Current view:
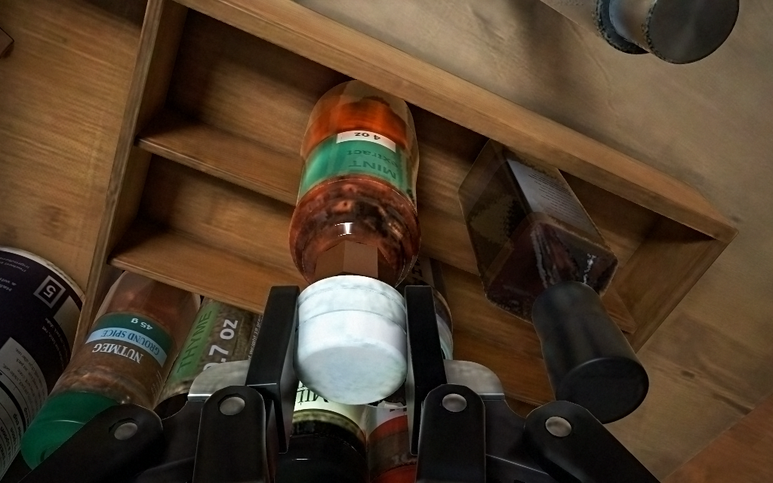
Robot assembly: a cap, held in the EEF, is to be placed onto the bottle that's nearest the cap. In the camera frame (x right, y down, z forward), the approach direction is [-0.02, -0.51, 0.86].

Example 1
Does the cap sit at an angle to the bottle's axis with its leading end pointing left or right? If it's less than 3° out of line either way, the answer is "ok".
ok
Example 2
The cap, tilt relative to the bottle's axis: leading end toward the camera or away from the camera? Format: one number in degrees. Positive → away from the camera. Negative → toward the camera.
-13
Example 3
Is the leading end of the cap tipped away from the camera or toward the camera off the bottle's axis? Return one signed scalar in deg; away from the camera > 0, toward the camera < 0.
-13
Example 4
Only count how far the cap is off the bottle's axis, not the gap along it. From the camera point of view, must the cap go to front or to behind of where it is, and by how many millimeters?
To behind, 4.0 mm
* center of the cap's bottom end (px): [352, 311]
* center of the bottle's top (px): [351, 308]
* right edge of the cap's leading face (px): [408, 313]
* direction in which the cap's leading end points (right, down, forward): [-0.02, -0.69, 0.73]
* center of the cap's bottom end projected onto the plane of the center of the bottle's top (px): [352, 296]
